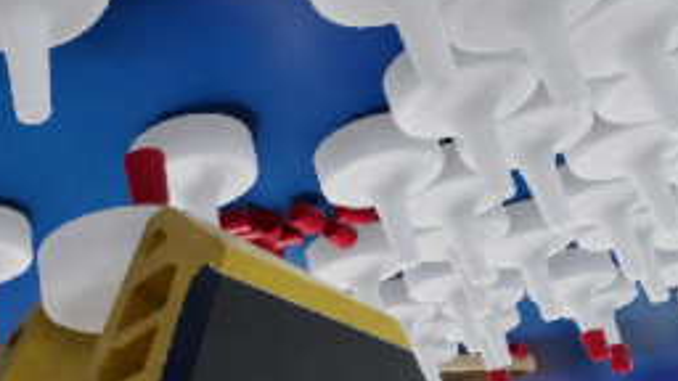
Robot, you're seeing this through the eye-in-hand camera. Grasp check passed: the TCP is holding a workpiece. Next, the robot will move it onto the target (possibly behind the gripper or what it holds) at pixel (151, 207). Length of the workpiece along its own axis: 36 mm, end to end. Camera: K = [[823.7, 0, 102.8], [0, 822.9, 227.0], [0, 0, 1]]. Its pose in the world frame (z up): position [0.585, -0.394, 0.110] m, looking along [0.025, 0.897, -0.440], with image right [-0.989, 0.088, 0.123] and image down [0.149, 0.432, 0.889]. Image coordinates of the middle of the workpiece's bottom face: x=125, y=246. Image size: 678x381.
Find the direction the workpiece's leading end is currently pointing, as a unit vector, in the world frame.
[0.00, 0.00, -1.00]

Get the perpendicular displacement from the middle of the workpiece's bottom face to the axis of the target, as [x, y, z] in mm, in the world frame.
[-6.0, 0.0, 0.0]

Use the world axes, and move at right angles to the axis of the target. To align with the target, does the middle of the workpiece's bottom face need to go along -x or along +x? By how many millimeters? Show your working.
Move right ≈ 6.0 mm, along [-1.00, -0.02, 0.00]
Move to the far side ≈ 0.1 mm, along [-0.02, 1.00, 0.00]
x: 6.0 × -1.0 + 0.1 × -0.02 = -6.0 mm
Answer: 6.0 mm -x

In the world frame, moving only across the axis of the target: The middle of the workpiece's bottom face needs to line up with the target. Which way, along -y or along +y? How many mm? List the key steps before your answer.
Move right ≈ 6.0 mm, along [-1.00, -0.02, 0.00]
Move to the far side ≈ 0.1 mm, along [-0.02, 1.00, 0.00]
y: 6.0 × -0.02 + 0.1 × 1.0 = 0.0 mm
Answer: 0.0 mm

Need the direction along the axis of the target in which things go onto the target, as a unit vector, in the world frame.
[0.00, 0.00, -1.00]

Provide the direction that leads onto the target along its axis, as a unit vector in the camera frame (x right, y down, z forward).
[-0.12, -0.89, 0.44]

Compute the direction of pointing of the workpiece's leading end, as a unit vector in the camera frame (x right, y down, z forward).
[-0.12, -0.89, 0.44]

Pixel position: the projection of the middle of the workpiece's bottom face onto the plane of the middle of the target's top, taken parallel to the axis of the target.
x=119, y=212

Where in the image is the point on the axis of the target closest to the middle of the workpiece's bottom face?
x=157, y=241
